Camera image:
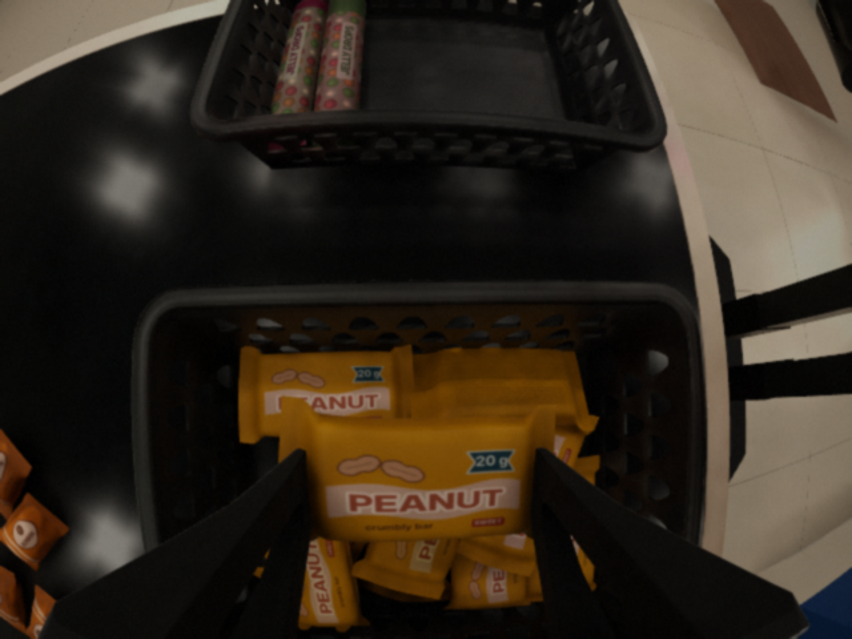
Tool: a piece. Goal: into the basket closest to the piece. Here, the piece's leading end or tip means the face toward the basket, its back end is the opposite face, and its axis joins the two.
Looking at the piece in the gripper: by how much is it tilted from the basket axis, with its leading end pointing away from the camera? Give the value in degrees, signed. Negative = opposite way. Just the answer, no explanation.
-13
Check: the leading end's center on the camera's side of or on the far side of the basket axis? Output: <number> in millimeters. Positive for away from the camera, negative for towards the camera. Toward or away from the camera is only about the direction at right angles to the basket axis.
-22.1
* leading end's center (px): (420, 472)
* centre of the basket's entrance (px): (433, 536)
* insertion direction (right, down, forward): [-0.06, 0.17, 0.98]
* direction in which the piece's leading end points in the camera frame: [-0.07, -0.07, 0.99]
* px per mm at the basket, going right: 3.4
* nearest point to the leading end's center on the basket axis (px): (435, 543)
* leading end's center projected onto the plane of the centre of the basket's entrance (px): (419, 467)
